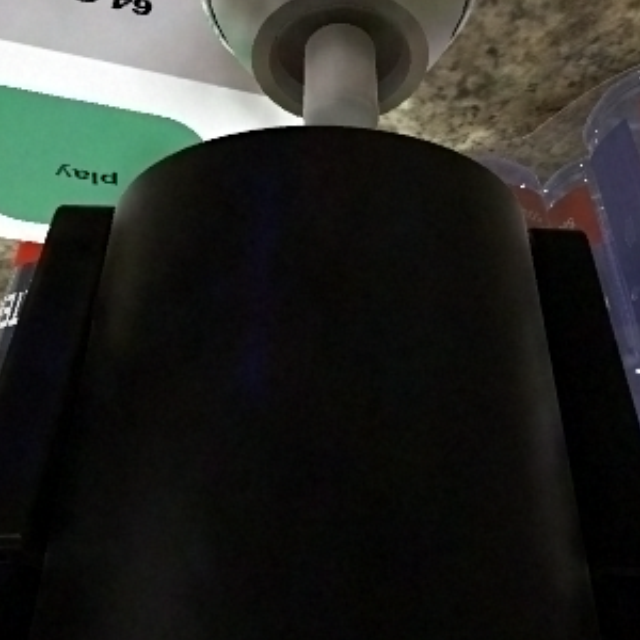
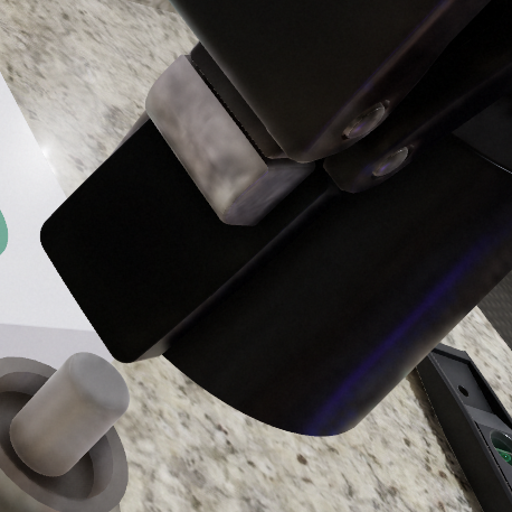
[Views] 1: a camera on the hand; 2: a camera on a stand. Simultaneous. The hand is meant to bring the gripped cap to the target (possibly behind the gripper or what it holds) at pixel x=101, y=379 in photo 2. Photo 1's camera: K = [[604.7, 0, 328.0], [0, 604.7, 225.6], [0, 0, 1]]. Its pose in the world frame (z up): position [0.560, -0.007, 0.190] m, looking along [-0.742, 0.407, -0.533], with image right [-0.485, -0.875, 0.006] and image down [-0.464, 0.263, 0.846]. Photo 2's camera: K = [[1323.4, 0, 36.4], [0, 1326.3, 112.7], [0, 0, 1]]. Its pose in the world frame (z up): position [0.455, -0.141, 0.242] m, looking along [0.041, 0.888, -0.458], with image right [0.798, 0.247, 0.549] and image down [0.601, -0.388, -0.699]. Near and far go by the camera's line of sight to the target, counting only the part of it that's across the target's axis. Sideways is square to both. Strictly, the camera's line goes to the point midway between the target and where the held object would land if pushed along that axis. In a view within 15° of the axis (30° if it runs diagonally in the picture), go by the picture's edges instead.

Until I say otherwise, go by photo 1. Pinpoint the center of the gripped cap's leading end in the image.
(319, 249)
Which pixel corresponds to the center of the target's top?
(341, 126)
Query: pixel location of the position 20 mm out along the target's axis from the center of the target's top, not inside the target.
(344, 235)
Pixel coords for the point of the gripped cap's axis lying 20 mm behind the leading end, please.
(318, 405)
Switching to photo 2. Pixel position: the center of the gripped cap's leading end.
(225, 294)
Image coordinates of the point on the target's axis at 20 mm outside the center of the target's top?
(179, 296)
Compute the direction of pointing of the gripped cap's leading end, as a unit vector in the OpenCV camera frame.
[-0.52, 0.73, 0.43]
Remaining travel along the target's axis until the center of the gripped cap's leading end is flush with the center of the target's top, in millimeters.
24.4 mm
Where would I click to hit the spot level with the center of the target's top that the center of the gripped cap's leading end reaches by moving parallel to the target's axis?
(128, 394)
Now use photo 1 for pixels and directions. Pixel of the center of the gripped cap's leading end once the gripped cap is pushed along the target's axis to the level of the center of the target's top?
(320, 109)
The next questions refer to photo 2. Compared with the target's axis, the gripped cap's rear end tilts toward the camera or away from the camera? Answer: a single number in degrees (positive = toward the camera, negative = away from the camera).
-1
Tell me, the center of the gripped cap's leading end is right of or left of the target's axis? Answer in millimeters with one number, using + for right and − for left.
+4.6
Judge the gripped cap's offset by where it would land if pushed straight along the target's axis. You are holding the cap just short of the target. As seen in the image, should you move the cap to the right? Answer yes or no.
No
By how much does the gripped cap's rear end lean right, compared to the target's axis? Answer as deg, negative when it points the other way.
-3
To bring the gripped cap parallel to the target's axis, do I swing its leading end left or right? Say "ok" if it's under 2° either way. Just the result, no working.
Left
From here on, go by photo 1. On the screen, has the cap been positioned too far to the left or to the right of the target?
It has been positioned too far to the left.
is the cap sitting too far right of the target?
no
